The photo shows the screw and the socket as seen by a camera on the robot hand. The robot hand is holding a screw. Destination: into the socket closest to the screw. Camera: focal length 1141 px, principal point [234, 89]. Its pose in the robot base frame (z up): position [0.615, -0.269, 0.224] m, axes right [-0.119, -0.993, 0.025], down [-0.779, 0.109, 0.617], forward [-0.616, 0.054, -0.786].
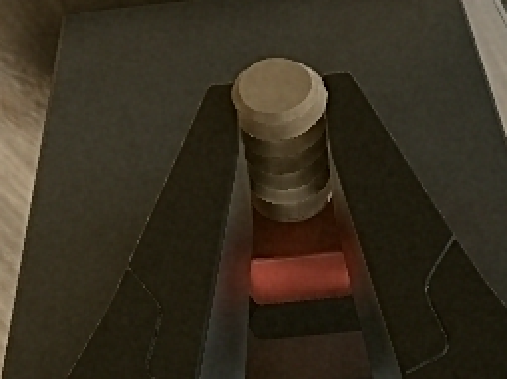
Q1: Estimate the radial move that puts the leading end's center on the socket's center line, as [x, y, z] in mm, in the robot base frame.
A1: [0.0, -0.7, 2.5]
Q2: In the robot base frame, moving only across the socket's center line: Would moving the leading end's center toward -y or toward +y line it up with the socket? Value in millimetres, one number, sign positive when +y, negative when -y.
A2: -0.7
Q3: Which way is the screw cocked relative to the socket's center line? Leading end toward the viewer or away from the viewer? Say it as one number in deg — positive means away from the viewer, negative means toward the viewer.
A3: 10
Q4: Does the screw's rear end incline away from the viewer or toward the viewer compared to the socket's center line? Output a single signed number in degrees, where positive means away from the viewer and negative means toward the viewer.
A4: -10
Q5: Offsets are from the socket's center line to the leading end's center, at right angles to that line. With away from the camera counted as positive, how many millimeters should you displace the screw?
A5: -2.5 mm
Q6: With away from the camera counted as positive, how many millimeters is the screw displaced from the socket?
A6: 2.5 mm
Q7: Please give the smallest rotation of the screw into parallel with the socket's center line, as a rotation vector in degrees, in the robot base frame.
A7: [0, 11, 0]
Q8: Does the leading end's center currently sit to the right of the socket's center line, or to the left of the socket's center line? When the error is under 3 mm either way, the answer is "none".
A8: none
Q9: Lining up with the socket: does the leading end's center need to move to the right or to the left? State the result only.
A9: Right
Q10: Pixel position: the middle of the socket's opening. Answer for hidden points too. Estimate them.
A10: [305, 265]
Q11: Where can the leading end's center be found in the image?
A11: [297, 233]
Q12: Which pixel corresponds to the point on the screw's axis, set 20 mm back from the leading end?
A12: [287, 154]
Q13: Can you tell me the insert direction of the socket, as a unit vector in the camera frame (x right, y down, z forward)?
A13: [0.12, 0.78, 0.62]
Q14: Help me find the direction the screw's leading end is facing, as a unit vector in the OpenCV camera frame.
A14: [0.12, 0.65, 0.75]
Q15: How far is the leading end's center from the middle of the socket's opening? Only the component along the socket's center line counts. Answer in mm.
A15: 4.5 mm
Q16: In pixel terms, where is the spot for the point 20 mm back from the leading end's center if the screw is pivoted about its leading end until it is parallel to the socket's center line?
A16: [285, 135]
